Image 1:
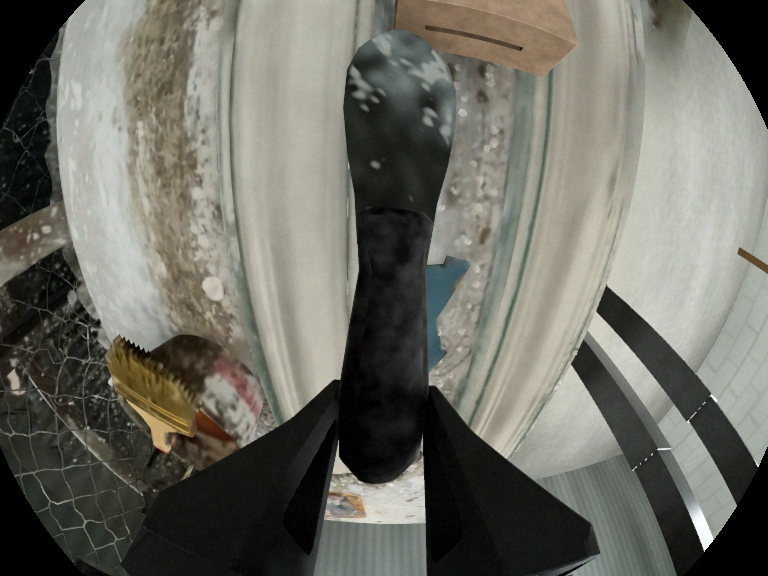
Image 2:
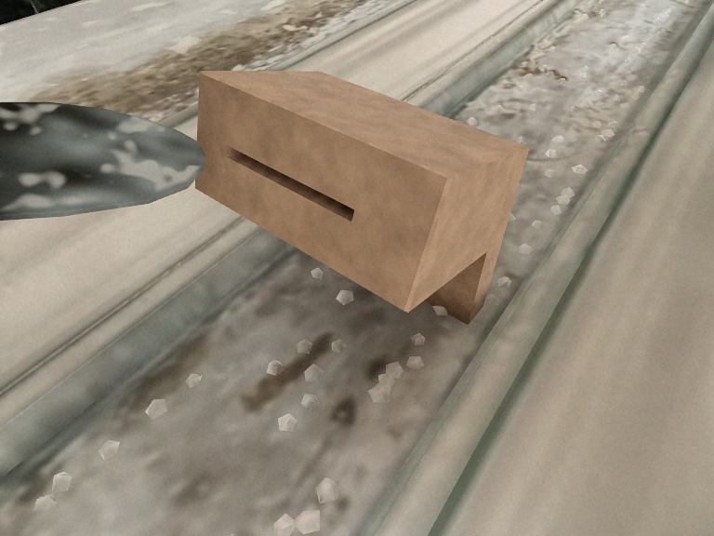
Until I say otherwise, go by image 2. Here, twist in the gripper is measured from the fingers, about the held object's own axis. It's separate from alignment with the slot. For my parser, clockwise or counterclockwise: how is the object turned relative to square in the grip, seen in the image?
clockwise

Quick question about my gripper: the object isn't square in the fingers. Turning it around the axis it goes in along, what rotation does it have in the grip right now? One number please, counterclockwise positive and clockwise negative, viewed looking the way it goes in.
-15°

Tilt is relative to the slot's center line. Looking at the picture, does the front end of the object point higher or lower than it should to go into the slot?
lower

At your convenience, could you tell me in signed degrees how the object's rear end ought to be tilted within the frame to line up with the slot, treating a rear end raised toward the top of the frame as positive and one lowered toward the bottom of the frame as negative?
-3°

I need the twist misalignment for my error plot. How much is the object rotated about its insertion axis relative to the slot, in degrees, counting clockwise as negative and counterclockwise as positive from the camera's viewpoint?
-11°

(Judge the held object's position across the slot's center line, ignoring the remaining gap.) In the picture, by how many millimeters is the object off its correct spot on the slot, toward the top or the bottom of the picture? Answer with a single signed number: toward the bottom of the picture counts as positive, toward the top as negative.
-13 mm

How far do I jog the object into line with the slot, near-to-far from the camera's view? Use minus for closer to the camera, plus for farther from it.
-26 mm

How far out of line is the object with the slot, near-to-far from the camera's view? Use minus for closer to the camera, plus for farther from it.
+26 mm

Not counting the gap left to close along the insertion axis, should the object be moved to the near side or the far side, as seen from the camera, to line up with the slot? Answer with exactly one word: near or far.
near
